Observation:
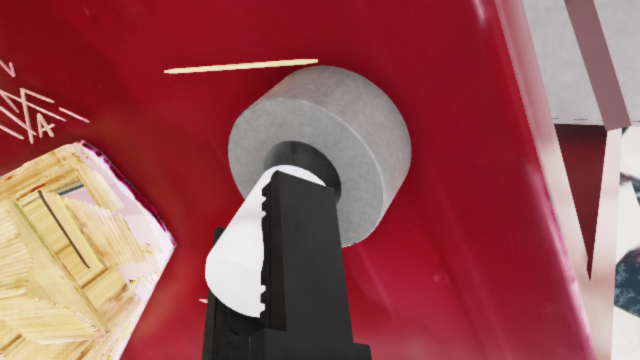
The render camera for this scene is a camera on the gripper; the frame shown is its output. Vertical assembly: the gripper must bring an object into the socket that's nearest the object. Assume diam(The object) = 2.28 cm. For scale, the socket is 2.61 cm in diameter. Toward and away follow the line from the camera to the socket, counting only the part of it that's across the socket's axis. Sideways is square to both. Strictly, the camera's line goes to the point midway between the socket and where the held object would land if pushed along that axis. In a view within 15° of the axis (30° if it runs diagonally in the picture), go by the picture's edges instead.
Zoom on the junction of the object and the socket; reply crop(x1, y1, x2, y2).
crop(190, 80, 420, 310)
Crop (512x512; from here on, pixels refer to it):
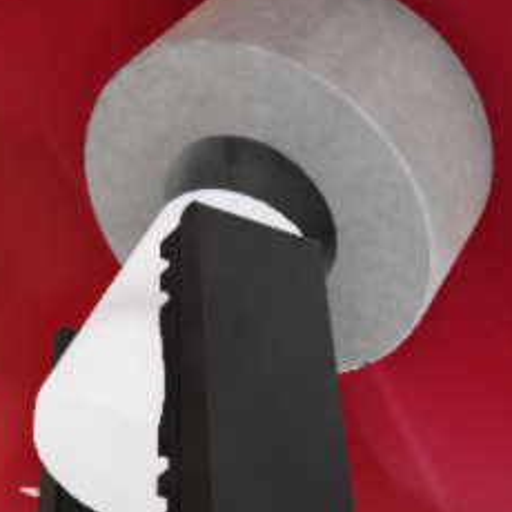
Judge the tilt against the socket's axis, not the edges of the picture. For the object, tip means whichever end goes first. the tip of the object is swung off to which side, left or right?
left
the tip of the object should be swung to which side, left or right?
right
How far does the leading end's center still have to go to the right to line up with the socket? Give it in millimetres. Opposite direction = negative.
-2.5
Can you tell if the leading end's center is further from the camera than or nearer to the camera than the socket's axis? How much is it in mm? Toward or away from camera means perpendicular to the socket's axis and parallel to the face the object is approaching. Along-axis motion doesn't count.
nearer, 5.6 mm
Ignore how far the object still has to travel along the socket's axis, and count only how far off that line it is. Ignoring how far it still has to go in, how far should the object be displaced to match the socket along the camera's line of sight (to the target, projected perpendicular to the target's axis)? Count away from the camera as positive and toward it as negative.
+5.6 mm
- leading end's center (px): (236, 266)
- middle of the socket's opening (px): (248, 222)
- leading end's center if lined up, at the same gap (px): (200, 277)
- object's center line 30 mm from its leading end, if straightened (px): (100, 429)
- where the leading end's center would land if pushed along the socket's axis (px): (282, 210)
